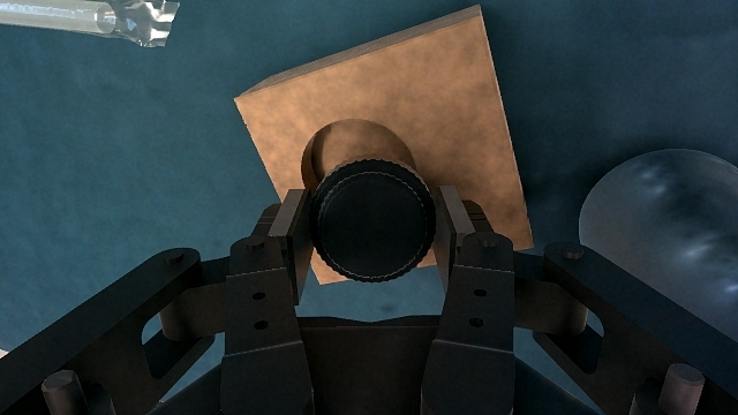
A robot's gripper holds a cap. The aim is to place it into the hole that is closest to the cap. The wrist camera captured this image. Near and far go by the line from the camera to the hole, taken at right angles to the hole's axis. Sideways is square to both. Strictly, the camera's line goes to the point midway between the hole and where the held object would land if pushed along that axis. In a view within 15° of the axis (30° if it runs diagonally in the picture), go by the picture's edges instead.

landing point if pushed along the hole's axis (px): [377, 200]
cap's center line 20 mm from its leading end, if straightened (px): [360, 242]
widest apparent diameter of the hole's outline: 119 px
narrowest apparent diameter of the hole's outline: 105 px
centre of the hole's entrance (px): [358, 176]

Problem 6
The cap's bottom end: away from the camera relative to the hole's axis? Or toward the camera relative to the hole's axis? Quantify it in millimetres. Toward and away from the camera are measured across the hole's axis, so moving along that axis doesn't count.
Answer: away, 6.0 mm

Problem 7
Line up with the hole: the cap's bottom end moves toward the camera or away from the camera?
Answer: toward

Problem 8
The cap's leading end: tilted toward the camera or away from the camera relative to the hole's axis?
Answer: away
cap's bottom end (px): [372, 212]

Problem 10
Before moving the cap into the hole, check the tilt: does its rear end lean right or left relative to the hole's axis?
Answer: right
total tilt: 18 deg
